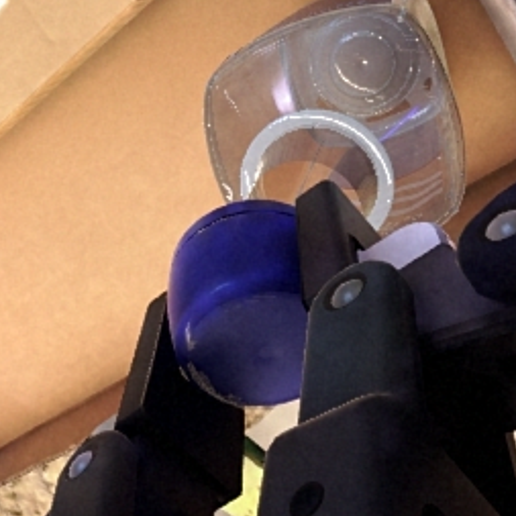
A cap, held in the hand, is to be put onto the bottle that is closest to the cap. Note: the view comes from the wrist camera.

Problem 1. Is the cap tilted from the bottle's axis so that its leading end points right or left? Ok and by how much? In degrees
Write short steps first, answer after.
Leading end at [252, 265]
20 mm back along its center line: [265, 344]
If it were straight, that would be at [225, 322]
The difference has a component of 45.6 px right
At about 6.46 px/mm, that's 45.6 / 6.46 = 7.1 mm
Its back end leans asin(7.1 / 20) = 21° that way, so its leading end points left
Answer: left, 21°
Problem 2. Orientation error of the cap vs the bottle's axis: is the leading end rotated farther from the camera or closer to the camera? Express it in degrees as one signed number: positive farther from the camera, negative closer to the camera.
-5
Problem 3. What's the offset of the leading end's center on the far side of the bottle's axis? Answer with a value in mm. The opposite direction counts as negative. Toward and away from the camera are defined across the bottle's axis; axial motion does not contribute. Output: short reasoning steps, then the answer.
Leading end at [252, 265], bottle at [302, 218]
Gap along the axis ≈ 13.5 mm
Pushed straight on, it lands at [267, 236]
Its miss has a component of 30.5 px farther from the camera
Scale that way ≈ 4.66 px/mm
Offset = 30.5 / 4.66 = 6.5 mm
Answer: 6.5
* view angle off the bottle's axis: 24°
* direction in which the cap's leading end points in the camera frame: [-0.06, -0.59, 0.80]
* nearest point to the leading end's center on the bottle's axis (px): [290, 246]
